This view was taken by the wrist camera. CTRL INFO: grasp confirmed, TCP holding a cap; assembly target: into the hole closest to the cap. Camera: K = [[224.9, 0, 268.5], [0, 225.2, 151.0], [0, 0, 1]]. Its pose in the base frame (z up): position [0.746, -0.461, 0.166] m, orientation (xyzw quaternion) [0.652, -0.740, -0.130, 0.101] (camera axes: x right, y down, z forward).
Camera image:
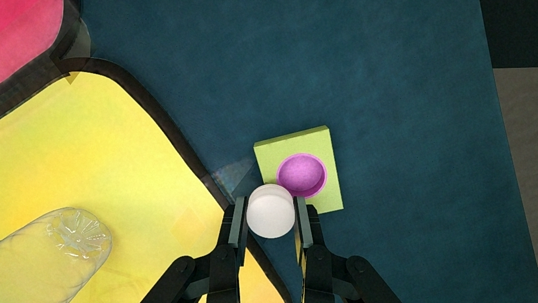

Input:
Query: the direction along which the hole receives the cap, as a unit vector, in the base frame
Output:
[0.00, 0.00, -1.00]

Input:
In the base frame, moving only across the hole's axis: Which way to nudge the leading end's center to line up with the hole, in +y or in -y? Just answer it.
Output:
-y

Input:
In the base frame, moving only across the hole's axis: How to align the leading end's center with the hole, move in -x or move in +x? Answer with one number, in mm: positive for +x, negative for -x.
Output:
12

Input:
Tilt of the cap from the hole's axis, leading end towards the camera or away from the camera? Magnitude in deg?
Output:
away, 3 deg

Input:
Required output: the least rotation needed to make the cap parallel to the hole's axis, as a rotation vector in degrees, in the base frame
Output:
[-1, -3, 0]

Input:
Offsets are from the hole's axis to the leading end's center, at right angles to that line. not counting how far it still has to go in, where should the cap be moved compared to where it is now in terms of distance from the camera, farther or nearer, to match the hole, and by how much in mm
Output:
nearer, 12 mm

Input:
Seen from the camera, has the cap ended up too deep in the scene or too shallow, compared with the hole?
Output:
Too deep

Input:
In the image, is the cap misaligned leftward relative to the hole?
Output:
Yes

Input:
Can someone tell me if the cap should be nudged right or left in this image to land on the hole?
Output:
It should be nudged right.
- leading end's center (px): (270, 204)
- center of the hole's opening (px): (301, 177)
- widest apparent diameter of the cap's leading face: 45 px
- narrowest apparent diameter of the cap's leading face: 40 px
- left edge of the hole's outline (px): (278, 179)
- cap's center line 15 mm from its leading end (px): (270, 216)
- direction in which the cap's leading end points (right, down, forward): [0.01, -0.28, 0.96]
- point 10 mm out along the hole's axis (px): (303, 183)
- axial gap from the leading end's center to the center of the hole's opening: 14 mm
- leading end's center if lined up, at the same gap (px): (303, 185)
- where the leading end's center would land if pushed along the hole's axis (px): (271, 194)
